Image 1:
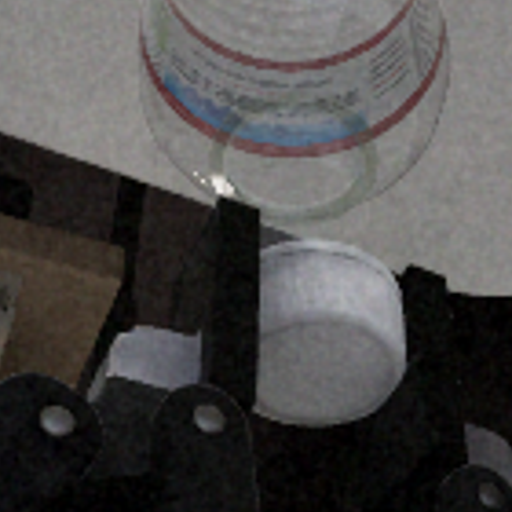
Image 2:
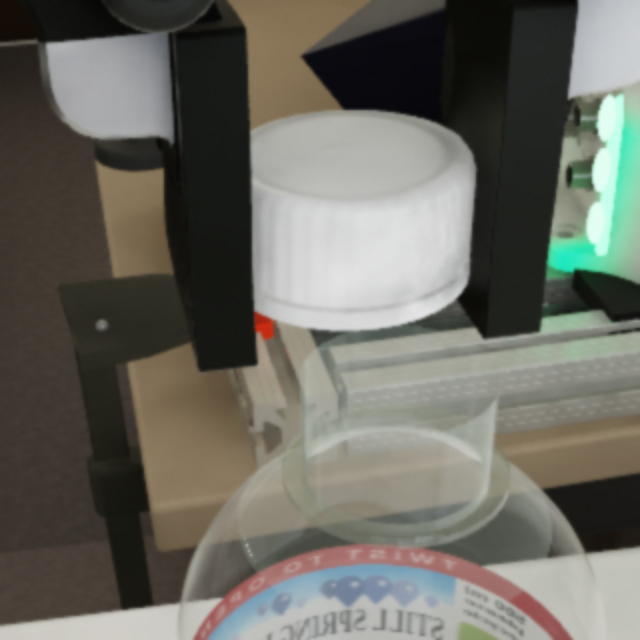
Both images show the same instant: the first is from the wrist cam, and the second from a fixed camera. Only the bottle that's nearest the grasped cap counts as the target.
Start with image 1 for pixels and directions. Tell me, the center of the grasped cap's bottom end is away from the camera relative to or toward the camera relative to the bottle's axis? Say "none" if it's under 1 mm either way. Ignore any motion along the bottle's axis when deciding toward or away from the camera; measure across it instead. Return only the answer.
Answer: Away
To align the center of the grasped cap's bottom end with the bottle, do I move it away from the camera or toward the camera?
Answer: Toward
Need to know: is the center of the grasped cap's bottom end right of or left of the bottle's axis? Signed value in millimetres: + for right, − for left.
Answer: 2.5
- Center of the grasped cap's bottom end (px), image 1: (311, 303)
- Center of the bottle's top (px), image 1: (294, 166)
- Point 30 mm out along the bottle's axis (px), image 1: (295, 289)
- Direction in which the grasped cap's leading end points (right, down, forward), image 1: [0.04, -0.75, 0.66]
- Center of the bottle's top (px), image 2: (395, 464)
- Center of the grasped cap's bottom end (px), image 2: (347, 269)
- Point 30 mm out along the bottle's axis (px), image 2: (404, 256)
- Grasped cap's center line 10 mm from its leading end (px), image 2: (349, 190)
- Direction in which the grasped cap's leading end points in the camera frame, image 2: [0.04, 0.78, 0.62]
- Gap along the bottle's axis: 26.4 mm
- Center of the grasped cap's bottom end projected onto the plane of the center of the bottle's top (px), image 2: (345, 446)
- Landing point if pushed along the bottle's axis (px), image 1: (308, 196)
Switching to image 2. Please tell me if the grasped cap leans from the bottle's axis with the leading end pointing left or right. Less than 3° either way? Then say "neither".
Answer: neither
